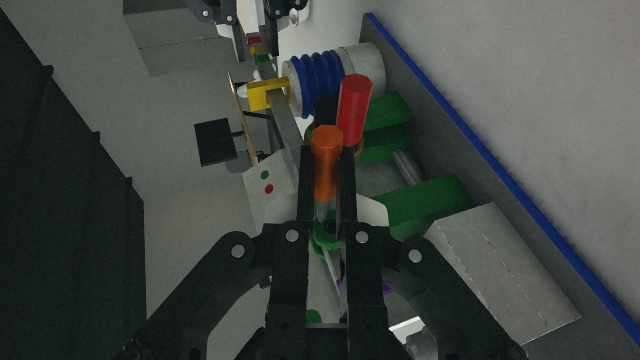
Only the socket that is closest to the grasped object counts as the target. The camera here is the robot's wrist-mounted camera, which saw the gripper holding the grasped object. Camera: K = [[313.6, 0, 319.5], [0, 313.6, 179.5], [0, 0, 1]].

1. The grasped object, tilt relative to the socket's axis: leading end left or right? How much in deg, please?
1 deg right
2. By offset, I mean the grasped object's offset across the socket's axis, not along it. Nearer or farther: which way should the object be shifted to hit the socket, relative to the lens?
Nearer
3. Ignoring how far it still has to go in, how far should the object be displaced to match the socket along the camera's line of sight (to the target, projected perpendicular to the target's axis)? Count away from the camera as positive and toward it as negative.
-2.0 mm
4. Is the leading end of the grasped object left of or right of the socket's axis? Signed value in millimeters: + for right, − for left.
-7.4
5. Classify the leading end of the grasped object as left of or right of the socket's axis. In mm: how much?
7.4 mm left
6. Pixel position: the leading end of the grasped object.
[321, 220]
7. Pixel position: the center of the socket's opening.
[332, 226]
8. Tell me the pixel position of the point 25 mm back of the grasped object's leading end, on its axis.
[322, 198]
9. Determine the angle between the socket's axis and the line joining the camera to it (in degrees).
27
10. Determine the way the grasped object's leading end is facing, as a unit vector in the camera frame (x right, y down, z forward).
[-0.03, 0.57, 0.82]
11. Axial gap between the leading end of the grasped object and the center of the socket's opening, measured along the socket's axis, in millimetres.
2.1 mm
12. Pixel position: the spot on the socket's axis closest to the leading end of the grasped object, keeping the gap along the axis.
[332, 225]
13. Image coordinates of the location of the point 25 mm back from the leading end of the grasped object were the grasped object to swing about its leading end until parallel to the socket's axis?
[323, 198]
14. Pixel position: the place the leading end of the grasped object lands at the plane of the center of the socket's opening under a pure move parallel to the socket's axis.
[320, 221]
